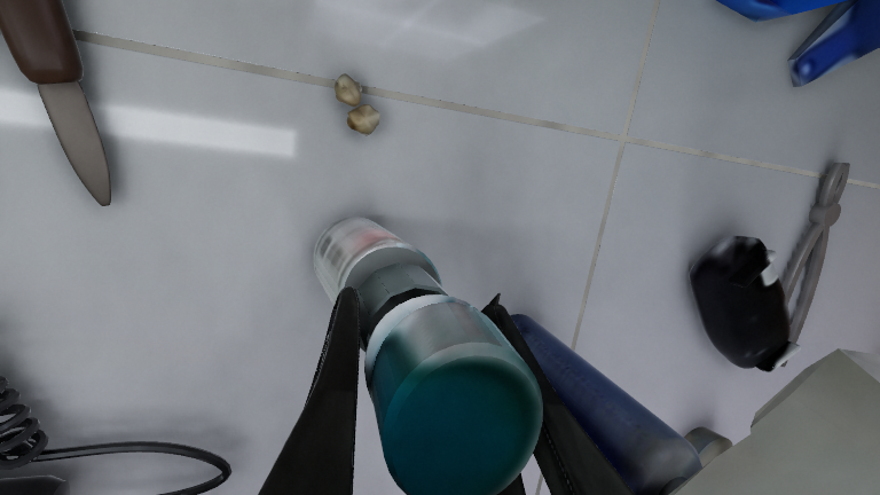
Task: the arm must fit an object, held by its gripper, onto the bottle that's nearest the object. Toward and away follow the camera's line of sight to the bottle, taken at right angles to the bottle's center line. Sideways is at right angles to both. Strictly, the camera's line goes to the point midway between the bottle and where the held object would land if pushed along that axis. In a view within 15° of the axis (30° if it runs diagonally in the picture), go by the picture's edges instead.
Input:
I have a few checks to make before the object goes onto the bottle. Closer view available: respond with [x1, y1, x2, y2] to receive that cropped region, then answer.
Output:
[260, 230, 520, 490]
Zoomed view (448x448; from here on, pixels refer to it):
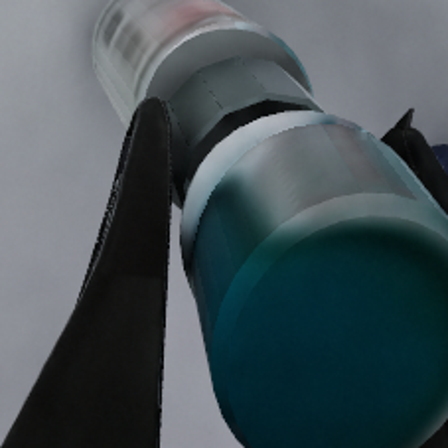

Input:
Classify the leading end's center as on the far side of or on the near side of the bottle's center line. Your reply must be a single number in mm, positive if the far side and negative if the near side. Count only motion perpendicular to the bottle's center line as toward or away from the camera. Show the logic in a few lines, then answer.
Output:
Leading end at [298, 243], bottle at [266, 175]
Gap along the axis ≈ 19.5 mm
Pushed straight on, it lands at [262, 181]
Its miss has a component of 2.8 px to the far side
Scale that way ≈ 4.89 px/mm
Offset = 2.8 / 4.89 = 0.6 mm
So: 0.6

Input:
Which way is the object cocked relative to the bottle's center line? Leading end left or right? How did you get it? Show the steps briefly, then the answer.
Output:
Leading end at [298, 243]
20 mm back along its center line: [332, 339]
If it were straight, that would be at [352, 333]
The difference has a component of 20.3 px left
At about 8.33 px/mm, that's 20.3 / 8.33 = 2.4 mm
Its tail end leans asin(2.4 / 20) = 7° that way, so its leading end points right
So: right
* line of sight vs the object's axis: 37 deg
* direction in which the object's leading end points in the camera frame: [-0.22, -0.30, 0.93]
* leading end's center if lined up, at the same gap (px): [303, 236]
